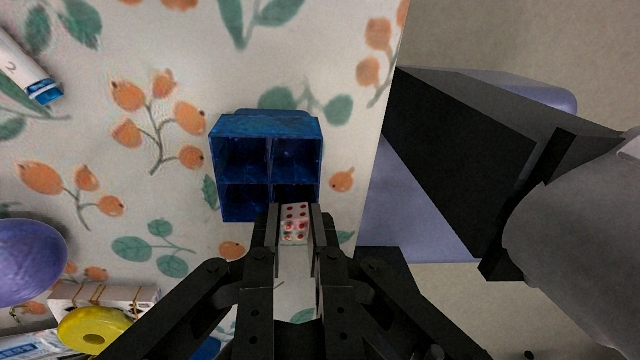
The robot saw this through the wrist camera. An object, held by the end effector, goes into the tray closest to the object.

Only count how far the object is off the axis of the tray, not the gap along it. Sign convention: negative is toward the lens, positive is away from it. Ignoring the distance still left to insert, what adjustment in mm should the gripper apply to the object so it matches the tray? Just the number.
2.2
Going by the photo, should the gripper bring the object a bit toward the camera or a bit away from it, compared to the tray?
A bit away from the camera, 2.2 mm.
